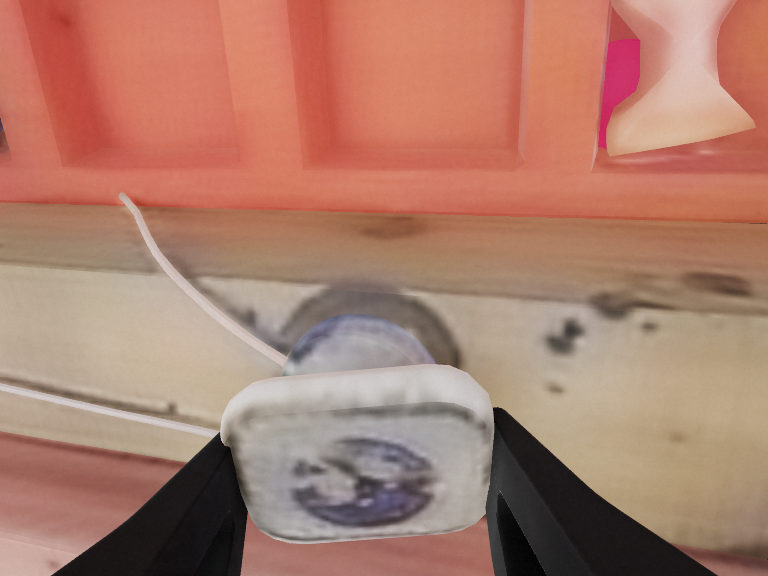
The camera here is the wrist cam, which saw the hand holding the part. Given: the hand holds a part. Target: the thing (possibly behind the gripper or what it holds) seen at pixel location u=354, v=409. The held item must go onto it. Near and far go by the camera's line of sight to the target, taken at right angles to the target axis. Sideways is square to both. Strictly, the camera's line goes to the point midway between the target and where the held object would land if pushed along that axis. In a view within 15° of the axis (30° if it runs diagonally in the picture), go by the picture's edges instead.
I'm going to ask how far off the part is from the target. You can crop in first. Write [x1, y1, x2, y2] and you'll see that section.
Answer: [170, 200, 540, 570]
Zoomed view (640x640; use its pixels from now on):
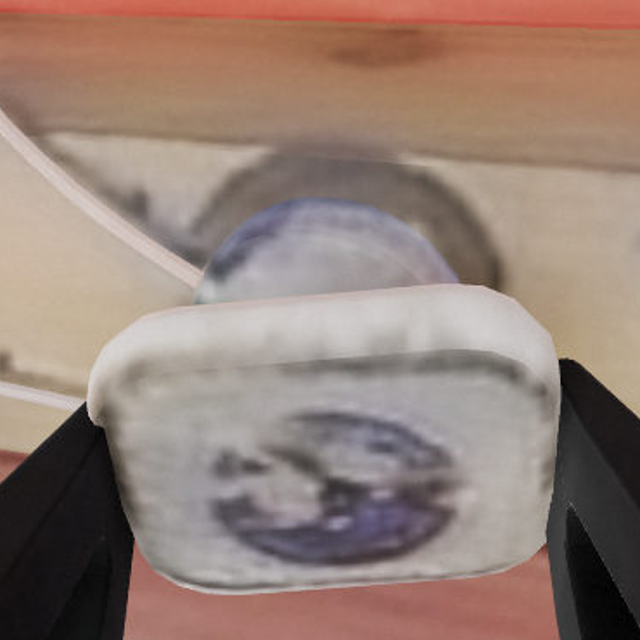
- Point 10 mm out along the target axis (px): (294, 412)
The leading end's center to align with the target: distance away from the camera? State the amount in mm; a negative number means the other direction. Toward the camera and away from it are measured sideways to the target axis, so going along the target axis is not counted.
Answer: 5.6
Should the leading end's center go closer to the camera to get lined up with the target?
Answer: No
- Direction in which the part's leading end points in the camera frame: [-0.02, -0.60, 0.80]
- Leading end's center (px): (335, 407)
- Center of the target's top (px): (319, 361)
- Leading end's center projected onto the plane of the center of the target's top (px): (363, 340)
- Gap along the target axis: 12.9 mm
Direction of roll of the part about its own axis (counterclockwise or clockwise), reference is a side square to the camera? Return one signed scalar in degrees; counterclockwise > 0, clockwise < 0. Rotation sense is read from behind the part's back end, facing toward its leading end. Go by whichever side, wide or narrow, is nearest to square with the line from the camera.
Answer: 7
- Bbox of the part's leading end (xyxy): [94, 266, 538, 522]
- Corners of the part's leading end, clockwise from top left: (94, 304), (534, 266), (538, 493), (173, 522)
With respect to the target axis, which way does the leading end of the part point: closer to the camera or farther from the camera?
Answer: Closer
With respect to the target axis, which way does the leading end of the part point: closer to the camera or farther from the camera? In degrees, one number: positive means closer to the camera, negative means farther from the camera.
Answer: 7
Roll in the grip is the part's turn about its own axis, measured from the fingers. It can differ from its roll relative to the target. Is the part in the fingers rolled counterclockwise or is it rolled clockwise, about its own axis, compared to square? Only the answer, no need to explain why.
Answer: Counterclockwise
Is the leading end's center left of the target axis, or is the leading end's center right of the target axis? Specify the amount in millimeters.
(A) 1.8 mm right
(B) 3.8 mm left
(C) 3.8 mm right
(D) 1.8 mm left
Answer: C
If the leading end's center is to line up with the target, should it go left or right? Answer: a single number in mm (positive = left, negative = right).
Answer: 3.8
